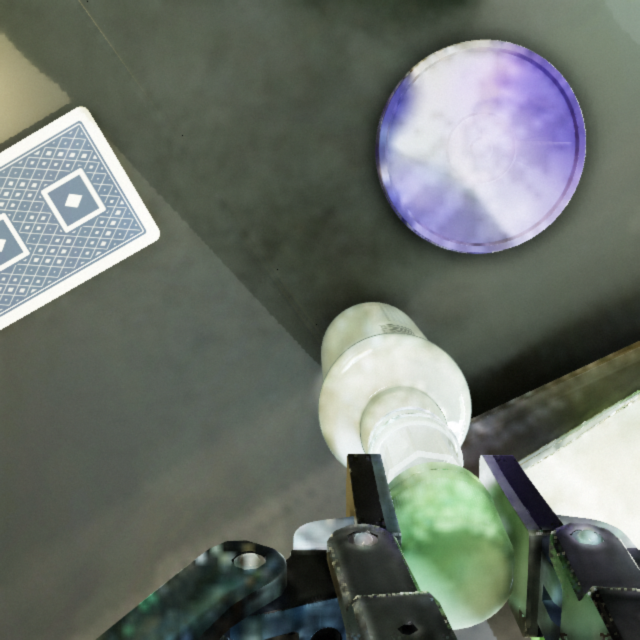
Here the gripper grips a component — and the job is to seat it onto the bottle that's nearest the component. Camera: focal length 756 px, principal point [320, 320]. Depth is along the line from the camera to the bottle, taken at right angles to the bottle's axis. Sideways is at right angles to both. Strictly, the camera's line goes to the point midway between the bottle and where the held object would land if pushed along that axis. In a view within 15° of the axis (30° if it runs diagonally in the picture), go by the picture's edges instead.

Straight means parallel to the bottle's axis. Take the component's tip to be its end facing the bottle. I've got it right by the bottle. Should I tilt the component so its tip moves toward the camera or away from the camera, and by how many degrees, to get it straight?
Tip away from the camera, 7°
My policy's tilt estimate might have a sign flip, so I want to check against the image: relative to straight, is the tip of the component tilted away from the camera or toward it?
The tip is tilted toward the camera.
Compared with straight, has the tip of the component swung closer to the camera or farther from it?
closer
